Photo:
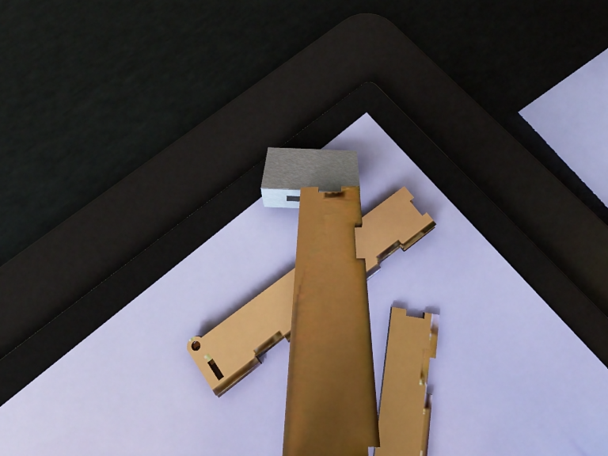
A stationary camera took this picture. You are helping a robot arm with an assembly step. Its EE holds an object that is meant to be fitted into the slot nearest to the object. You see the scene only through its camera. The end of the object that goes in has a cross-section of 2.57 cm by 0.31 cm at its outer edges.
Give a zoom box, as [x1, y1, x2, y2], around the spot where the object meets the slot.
[170, 136, 490, 456]
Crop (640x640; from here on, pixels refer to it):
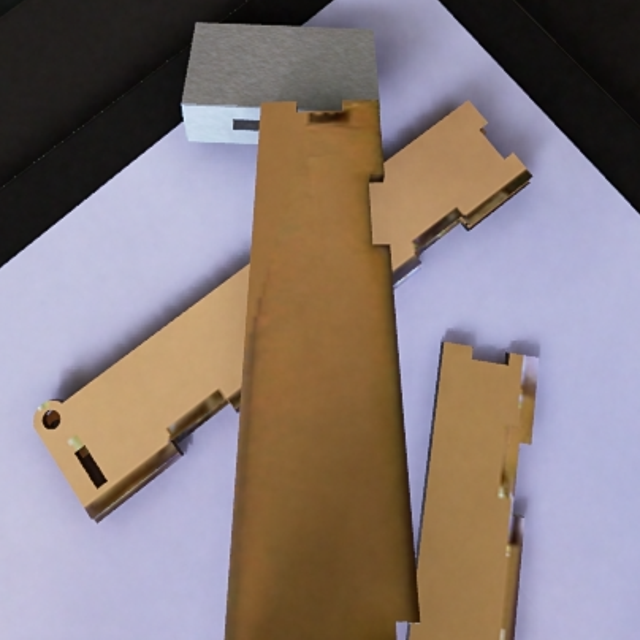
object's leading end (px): (319, 105)
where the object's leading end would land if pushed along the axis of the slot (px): (319, 96)
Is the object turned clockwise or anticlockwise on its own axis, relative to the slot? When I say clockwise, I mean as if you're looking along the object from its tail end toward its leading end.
anticlockwise
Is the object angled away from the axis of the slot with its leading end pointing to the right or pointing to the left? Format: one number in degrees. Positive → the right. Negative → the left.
0
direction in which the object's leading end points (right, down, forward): [0.05, -0.82, 0.58]
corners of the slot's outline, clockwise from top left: (232, 118), (345, 123), (343, 134), (233, 130)
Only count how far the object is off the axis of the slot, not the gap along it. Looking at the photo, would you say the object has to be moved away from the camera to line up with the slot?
Yes
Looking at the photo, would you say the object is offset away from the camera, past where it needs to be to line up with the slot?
No
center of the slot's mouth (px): (288, 126)
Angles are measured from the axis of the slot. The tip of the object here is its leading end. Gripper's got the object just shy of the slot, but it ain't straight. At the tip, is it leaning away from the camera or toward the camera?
Toward
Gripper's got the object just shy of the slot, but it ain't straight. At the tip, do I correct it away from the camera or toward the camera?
Away
